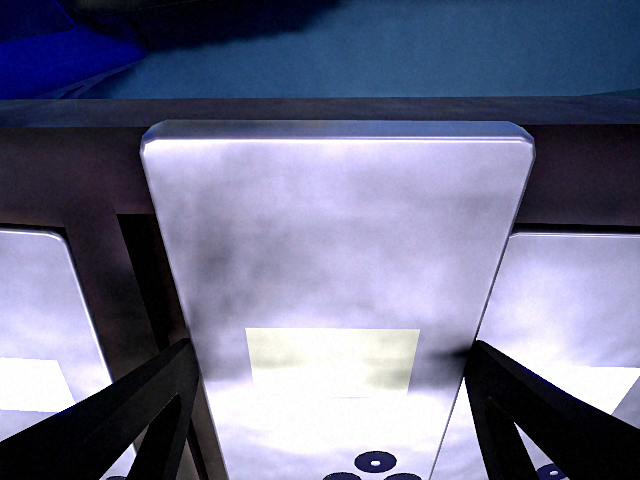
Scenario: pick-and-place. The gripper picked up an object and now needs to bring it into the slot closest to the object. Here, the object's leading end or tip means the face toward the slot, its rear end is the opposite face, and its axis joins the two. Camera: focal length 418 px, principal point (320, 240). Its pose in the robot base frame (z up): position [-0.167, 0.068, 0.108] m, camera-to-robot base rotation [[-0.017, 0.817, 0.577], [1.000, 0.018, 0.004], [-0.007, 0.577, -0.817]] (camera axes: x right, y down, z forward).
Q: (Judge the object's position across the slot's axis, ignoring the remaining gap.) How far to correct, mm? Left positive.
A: 15.3 mm
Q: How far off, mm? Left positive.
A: -15.3 mm
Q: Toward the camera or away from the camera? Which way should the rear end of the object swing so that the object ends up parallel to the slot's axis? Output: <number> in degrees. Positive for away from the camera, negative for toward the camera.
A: -0.7
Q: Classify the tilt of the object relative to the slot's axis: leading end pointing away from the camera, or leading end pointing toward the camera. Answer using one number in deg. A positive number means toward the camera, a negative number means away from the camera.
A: 0.7
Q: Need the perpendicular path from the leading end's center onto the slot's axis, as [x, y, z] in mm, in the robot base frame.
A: [27.3, -16.1, 0.0]
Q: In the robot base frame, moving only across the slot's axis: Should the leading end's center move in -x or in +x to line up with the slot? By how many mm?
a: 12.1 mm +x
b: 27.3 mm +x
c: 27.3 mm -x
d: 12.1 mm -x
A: b
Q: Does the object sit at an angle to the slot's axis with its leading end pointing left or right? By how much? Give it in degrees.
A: right, 0.3°
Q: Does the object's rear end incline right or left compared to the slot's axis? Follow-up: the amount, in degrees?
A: left, 0.3°
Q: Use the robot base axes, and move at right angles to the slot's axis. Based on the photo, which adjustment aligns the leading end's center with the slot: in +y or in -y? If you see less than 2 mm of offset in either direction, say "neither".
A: -y
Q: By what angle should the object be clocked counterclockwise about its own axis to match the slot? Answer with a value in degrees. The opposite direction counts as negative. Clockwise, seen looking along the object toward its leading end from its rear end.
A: -0.7
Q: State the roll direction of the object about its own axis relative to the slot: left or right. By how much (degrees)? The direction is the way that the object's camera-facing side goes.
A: left, 0.7°
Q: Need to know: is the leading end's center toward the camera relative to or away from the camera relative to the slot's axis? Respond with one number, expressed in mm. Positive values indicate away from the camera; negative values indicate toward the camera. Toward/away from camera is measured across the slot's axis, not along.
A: -27.7
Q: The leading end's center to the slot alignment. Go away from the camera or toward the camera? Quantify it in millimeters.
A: away, 27.7 mm
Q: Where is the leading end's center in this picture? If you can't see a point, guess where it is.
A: (330, 371)
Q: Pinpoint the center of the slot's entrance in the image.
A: (282, 407)
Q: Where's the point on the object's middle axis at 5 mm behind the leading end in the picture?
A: (330, 385)
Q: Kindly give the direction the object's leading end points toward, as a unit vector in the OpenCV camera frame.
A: [0.01, -0.59, 0.81]
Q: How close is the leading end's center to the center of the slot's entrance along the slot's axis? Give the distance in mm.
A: 5.2 mm
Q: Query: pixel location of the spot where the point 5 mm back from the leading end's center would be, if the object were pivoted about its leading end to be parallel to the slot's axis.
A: (330, 385)
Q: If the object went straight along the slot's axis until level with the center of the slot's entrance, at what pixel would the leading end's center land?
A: (330, 358)
